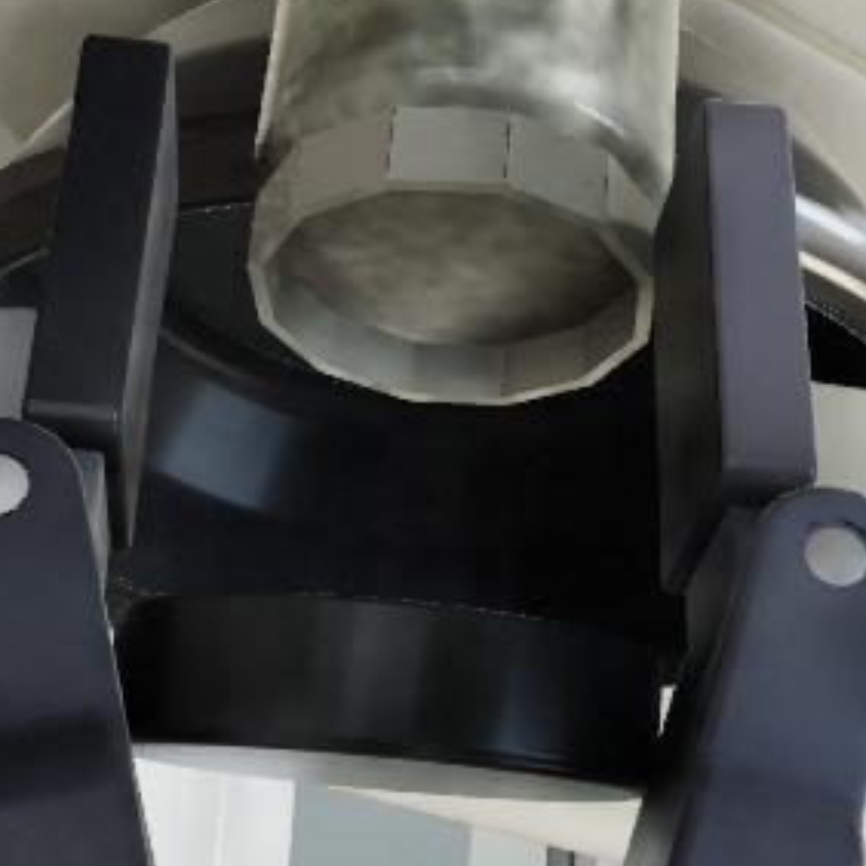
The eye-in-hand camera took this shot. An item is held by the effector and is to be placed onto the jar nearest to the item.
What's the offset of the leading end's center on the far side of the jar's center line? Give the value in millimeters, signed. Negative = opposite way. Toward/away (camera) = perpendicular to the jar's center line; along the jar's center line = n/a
-6.2
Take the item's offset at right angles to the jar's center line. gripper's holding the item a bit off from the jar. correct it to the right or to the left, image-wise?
to the right
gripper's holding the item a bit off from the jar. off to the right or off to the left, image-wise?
to the left
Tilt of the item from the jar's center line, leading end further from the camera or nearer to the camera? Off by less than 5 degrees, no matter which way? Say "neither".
nearer
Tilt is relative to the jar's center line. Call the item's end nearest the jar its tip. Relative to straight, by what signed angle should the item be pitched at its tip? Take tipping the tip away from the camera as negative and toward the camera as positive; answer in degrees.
-14°
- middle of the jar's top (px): (451, 303)
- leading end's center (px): (390, 640)
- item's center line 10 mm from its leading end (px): (379, 762)
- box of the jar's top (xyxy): [249, 179, 656, 405]
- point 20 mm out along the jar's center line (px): (434, 492)
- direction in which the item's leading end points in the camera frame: [0.09, -0.98, 0.20]
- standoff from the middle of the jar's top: 37.0 mm
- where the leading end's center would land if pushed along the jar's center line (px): (427, 264)
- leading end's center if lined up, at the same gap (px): (418, 670)
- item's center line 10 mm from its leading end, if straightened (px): (379, 757)
